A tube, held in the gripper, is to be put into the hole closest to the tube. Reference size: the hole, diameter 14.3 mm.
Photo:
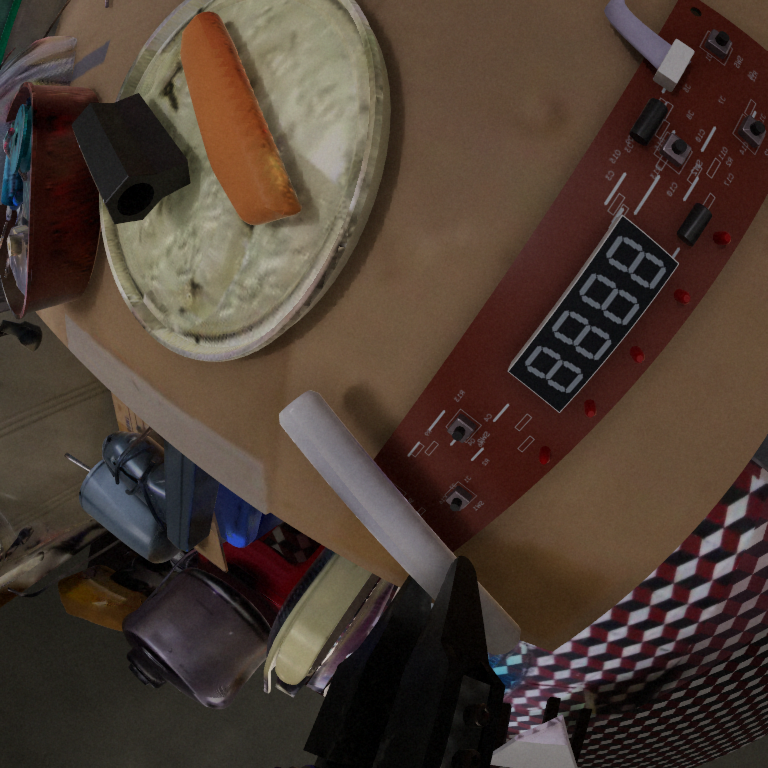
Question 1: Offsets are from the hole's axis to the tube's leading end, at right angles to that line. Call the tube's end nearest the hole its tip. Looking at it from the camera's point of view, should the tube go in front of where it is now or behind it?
behind
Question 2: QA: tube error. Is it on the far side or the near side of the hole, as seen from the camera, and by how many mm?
Near side, 4.6 mm
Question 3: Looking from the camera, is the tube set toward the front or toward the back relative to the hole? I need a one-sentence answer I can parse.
It is set toward the front.
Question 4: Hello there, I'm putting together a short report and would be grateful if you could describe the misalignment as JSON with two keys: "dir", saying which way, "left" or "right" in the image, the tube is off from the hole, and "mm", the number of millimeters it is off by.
{"dir": "right", "mm": 5.7}
